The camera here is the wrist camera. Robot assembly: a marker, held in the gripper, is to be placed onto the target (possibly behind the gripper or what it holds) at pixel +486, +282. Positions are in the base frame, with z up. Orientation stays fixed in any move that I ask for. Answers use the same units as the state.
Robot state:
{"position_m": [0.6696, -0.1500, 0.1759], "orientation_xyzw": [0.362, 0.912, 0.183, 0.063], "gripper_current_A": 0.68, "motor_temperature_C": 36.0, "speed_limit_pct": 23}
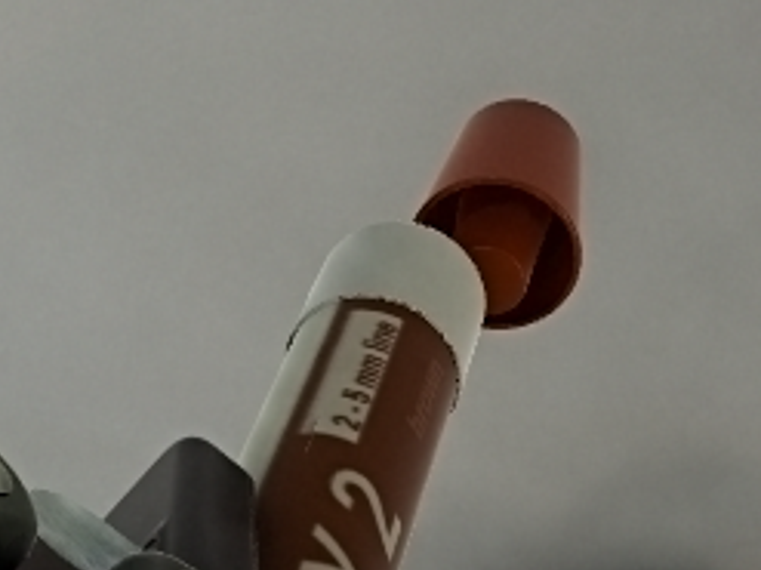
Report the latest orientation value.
[0.362, 0.912, 0.183, 0.063]

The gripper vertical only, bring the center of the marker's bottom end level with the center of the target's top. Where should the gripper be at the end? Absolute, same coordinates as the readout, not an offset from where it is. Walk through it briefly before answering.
Now at [0.6696, -0.1500, 0.1759]
Move by [0.0000, 0.0000, -0.0041]
x: 0.6696 + 0.0000 = 0.6696
y: -0.1500 + 0.0000 = -0.1500
z: 0.1759 - 0.0041 = 0.1718
=> [0.6696, -0.1500, 0.1718]
